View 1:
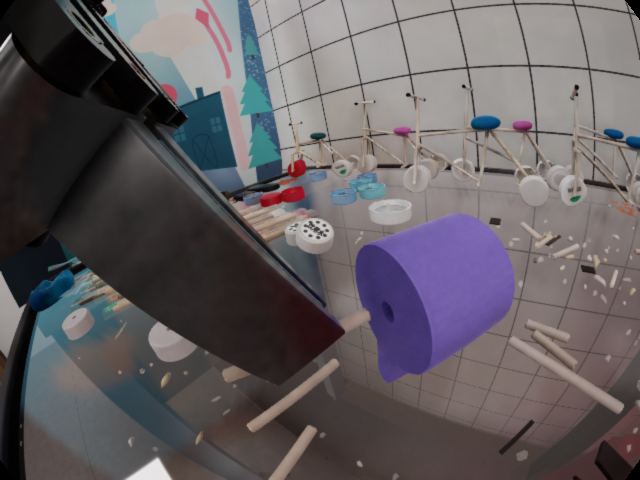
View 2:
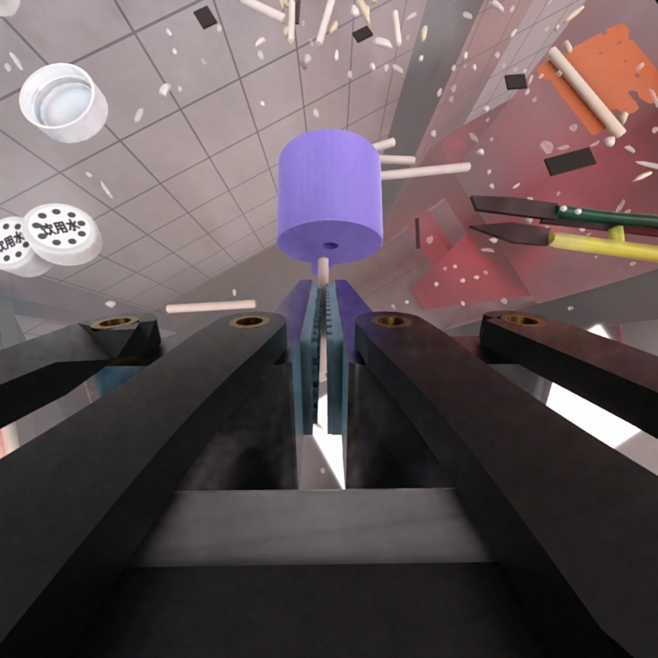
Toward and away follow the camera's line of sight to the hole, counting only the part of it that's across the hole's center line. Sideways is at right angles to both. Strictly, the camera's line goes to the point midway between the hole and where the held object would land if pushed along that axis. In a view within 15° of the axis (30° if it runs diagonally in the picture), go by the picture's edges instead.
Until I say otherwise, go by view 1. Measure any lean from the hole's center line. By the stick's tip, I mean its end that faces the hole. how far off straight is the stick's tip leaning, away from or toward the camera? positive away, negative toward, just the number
-4°
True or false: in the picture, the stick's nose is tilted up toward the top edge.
True
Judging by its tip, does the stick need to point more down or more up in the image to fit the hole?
down
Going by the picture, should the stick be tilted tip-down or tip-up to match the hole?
tip-down
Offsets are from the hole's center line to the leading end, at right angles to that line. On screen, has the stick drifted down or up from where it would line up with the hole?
Up
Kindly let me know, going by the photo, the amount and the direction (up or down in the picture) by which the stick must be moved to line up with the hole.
Down, 1.9 mm
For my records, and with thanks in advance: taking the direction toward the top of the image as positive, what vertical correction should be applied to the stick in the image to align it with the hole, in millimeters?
-1.9 mm
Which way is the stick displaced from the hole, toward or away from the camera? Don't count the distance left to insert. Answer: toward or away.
away
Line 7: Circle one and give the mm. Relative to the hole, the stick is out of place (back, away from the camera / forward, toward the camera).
Back, away from the camera, 1.9 mm
